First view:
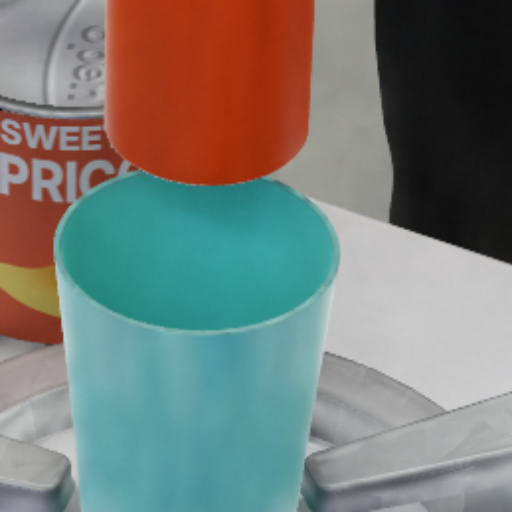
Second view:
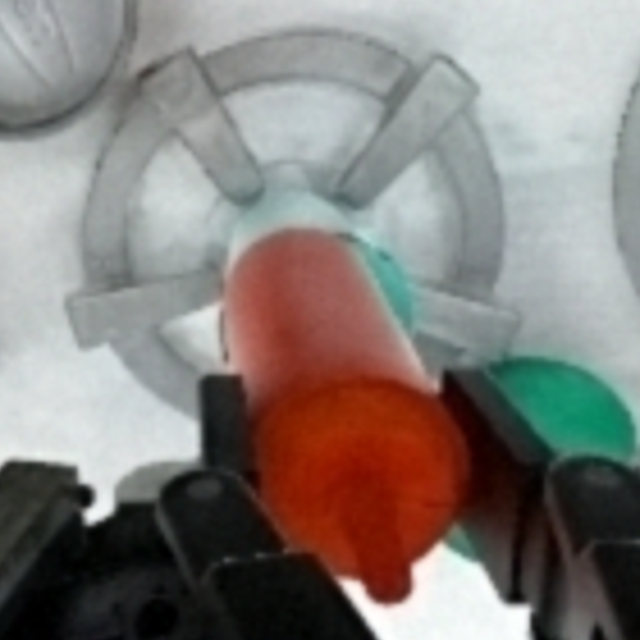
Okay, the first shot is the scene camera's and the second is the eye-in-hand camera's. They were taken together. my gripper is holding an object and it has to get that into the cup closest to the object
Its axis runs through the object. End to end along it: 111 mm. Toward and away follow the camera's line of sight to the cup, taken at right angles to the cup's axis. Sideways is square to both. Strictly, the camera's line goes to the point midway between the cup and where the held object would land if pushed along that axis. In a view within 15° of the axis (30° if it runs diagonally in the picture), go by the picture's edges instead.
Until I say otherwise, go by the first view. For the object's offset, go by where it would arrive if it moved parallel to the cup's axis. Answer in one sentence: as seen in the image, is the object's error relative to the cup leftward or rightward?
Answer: Its error is rightward.

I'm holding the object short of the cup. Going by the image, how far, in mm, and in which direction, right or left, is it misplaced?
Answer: 0.8 mm, right

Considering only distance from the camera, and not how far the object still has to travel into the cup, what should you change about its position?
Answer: Move it closer to the camera
